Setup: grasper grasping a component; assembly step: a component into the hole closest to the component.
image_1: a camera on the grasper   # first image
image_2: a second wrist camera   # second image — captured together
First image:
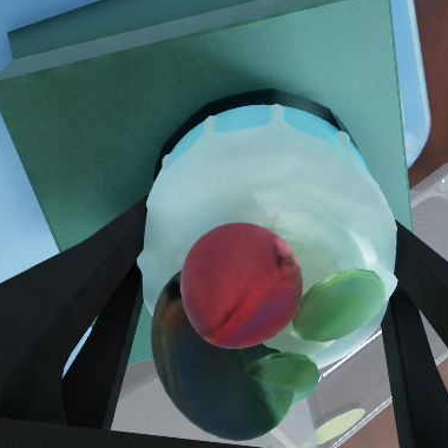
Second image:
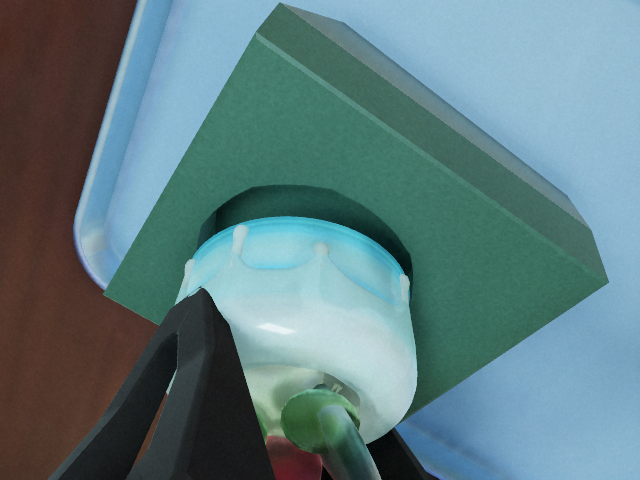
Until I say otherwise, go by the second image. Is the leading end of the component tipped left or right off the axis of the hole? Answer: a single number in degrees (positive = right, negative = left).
-8
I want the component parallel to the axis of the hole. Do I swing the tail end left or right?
left
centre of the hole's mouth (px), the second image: (302, 278)
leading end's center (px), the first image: (264, 206)
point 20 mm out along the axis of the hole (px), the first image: (271, 226)
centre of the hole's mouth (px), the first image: (259, 190)
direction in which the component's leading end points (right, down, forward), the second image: [0.06, -0.71, 0.70]
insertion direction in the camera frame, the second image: [0.17, -0.60, 0.78]
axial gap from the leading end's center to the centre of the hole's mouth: 8.8 mm
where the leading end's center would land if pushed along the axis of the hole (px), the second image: (303, 277)
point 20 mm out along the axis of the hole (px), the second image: (288, 324)
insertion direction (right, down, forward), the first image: [-0.12, -0.35, 0.93]
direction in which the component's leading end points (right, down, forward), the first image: [0.06, -0.33, 0.94]
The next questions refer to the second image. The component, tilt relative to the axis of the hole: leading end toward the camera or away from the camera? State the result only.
toward
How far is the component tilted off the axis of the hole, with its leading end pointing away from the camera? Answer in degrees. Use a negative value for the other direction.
-6
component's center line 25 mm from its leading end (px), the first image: (265, 256)
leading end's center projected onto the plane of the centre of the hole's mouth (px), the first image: (259, 192)
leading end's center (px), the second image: (297, 296)
